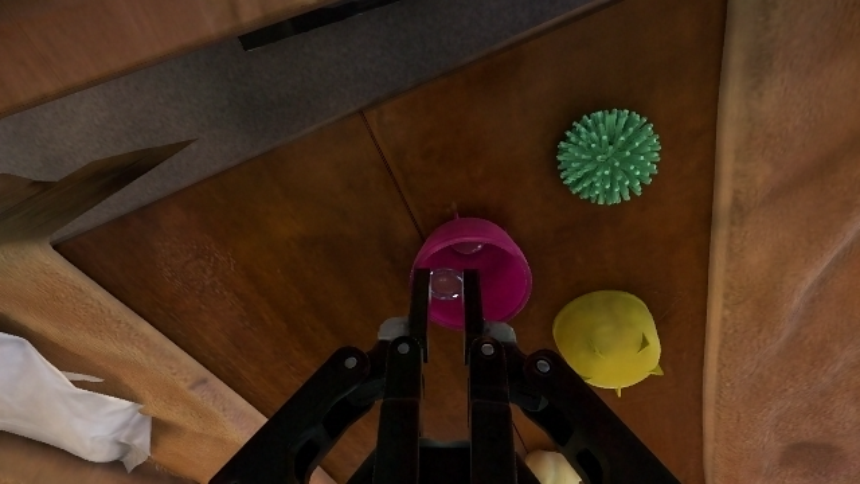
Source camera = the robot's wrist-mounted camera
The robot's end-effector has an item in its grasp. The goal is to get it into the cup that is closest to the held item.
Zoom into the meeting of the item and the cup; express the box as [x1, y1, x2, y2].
[290, 110, 560, 380]
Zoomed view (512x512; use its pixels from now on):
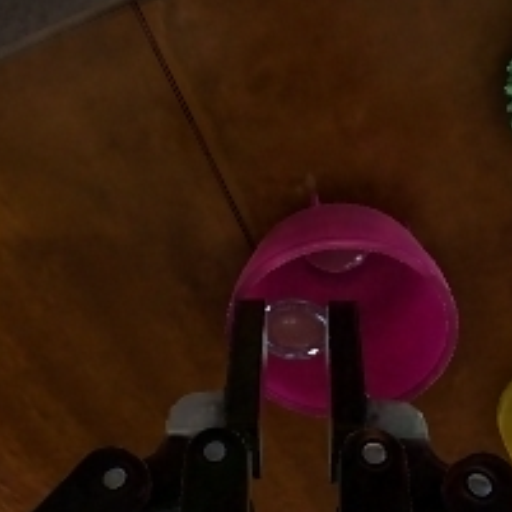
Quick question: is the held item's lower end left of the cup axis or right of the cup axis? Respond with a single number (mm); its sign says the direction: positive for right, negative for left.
-11.6
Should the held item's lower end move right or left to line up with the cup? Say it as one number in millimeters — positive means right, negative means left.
11.6
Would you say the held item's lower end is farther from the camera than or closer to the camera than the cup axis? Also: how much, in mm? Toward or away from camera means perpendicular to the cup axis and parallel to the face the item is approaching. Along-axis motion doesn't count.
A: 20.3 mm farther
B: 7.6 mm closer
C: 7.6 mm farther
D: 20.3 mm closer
B
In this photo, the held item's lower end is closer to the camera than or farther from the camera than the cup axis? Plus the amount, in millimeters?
Closer, 7.6 mm
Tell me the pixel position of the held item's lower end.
[294, 321]
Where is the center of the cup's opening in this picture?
[341, 338]
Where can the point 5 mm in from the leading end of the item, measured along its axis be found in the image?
[294, 335]
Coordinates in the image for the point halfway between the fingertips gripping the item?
[294, 326]
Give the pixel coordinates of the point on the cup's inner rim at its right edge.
[448, 336]
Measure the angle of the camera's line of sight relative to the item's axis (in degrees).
44 deg
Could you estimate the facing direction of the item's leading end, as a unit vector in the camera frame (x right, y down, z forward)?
[0.03, -0.62, 0.78]
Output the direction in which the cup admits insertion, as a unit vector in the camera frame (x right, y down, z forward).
[0.04, -0.54, 0.84]
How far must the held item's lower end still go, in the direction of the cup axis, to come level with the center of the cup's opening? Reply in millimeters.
2.1 mm
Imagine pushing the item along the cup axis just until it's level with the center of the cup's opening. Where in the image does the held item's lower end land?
[294, 315]
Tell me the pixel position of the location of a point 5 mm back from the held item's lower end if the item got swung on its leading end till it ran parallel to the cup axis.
[294, 334]
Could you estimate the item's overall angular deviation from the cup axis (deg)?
5 deg
